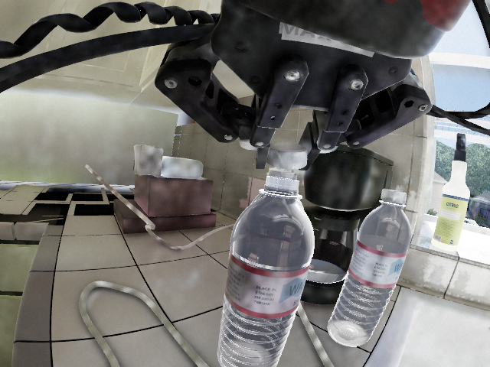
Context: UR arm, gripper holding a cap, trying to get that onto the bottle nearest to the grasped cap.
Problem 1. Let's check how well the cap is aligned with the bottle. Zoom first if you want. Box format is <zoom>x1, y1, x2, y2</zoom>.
<zoom>230, 110, 330, 210</zoom>
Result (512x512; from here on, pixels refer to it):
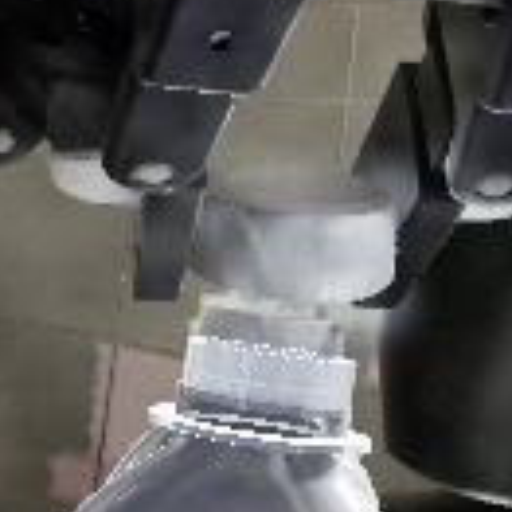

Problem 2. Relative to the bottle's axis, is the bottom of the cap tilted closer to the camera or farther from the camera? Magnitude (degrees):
Farther, 21 deg

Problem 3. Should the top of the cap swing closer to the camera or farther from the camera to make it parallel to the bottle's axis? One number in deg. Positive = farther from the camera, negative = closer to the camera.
21
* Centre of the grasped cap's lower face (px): (286, 264)
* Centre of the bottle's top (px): (271, 349)
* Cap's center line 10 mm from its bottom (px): (293, 196)
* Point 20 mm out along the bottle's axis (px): (290, 208)
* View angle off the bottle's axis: 87 deg
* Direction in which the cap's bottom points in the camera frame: [-0.02, 0.90, 0.43]
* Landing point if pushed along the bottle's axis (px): (274, 349)
